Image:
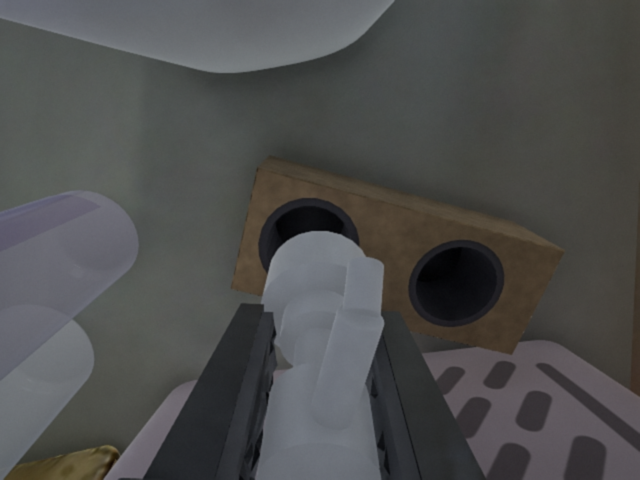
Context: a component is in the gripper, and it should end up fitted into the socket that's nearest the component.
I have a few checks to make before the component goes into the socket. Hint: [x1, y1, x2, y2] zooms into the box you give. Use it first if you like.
[140, 110, 510, 480]
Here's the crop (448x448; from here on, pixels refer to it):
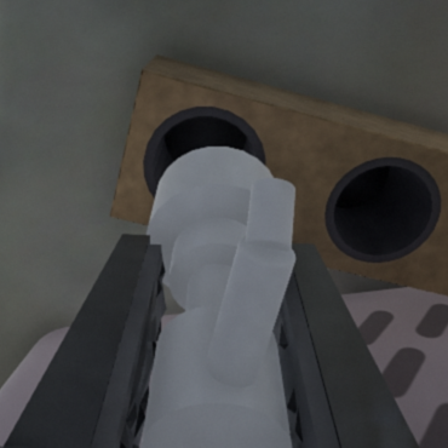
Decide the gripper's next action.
Swing the component's rear end 5° toward the viewer, pivoting on its leading end. Shift the component 2.9 mm to the left and 2.1 mm away from the viewer. Then guide it straight in.
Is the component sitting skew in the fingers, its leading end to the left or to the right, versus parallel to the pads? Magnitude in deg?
1° left
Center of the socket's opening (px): (204, 167)
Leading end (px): (217, 201)
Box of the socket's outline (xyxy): [152, 116, 256, 214]
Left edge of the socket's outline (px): (151, 167)
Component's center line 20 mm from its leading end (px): (218, 261)
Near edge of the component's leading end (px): (217, 144)
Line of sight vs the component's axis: 29°
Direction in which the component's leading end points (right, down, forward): [-0.01, -0.40, 0.92]
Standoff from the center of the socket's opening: 26.1 mm
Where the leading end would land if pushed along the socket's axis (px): (215, 159)
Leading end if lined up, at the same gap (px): (203, 210)
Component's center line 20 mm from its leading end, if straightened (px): (219, 252)
